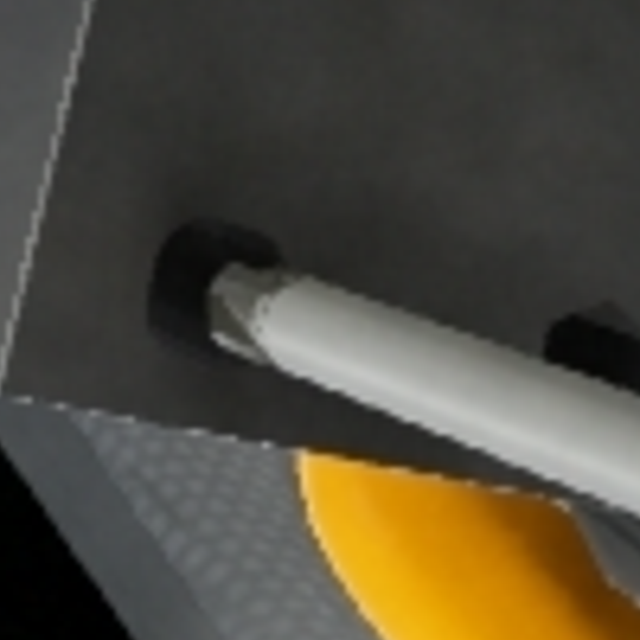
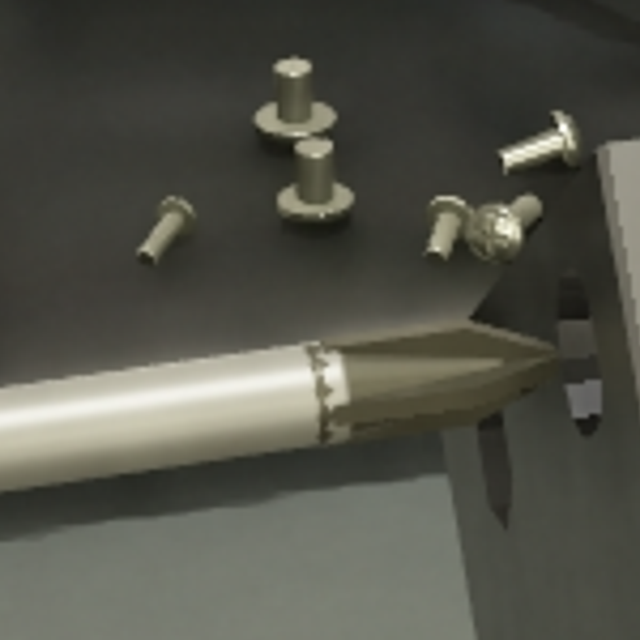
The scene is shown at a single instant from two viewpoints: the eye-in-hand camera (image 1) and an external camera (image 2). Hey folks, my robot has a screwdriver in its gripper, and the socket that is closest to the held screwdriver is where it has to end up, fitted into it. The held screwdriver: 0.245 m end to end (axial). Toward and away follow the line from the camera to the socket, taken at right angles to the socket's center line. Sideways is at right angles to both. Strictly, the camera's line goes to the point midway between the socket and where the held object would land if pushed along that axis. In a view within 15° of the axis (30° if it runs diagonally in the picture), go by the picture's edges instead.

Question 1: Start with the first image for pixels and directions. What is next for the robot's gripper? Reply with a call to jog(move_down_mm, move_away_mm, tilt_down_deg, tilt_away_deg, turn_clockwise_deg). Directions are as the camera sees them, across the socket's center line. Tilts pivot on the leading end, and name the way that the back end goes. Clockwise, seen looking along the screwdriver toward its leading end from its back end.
jog(0.1, 0.2, 1, -1, 0)
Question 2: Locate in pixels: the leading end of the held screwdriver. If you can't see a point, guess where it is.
(221, 293)
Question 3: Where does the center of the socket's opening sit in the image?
(216, 294)
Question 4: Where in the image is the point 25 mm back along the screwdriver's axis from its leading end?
(375, 353)
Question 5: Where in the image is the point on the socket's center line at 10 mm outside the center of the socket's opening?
(271, 317)
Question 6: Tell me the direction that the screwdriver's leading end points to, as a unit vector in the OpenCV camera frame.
[-0.42, 0.06, 0.91]
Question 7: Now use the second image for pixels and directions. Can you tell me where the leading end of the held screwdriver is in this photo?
(556, 359)
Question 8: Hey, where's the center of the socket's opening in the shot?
(579, 354)
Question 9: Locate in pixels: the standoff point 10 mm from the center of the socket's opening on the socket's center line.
(401, 376)
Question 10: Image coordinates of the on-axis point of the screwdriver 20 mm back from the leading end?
(198, 411)
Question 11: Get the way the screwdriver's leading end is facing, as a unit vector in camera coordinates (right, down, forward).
[0.96, -0.14, 0.24]
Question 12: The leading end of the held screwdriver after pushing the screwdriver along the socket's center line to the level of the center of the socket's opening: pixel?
(580, 356)
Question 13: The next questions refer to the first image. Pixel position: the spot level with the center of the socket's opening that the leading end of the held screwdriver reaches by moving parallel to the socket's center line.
(214, 290)
